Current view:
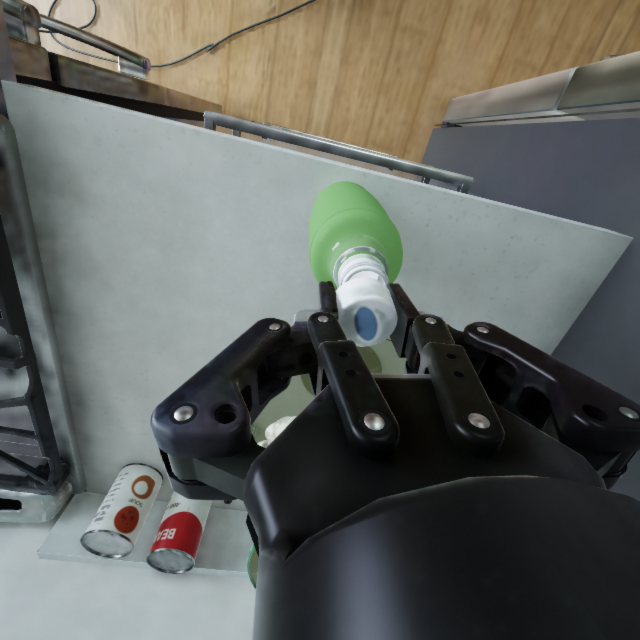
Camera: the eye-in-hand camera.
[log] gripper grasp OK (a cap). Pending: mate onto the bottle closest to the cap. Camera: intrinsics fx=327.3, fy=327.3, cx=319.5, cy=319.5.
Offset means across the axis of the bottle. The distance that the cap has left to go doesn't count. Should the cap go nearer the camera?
No

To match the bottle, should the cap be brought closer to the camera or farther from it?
Farther

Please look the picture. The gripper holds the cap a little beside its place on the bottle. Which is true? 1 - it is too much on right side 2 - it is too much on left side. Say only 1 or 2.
2

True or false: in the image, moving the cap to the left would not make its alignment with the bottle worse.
False

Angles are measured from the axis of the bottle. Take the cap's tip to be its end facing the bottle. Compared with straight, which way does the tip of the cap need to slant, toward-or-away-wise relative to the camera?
Away from the camera
